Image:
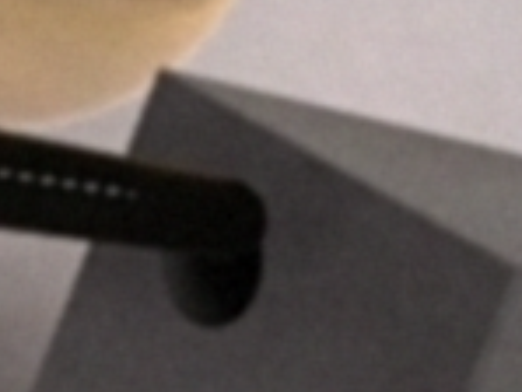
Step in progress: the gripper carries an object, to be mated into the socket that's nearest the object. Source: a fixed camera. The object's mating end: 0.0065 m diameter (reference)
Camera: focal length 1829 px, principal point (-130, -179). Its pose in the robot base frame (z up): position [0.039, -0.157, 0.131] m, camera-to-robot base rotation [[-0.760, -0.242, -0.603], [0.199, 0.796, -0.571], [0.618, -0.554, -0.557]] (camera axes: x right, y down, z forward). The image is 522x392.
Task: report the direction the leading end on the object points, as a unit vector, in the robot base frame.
[-1.00, -0.01, -0.01]
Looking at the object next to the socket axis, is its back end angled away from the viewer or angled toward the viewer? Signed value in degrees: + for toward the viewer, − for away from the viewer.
1
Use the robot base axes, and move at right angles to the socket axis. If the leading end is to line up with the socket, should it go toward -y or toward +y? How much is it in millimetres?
-y, 1 mm
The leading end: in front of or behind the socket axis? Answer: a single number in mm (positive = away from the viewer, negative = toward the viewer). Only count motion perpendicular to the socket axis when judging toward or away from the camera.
-6
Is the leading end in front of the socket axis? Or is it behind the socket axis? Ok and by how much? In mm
in front, 6 mm
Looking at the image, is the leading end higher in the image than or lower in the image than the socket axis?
higher
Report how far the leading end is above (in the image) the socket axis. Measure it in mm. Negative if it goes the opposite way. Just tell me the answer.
3
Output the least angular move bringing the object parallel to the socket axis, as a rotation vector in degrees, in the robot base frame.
[0, 0, -1]
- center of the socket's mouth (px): (211, 262)
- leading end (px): (252, 222)
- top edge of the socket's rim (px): (218, 196)
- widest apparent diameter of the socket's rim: 132 px
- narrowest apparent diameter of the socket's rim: 101 px
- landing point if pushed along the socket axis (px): (285, 227)
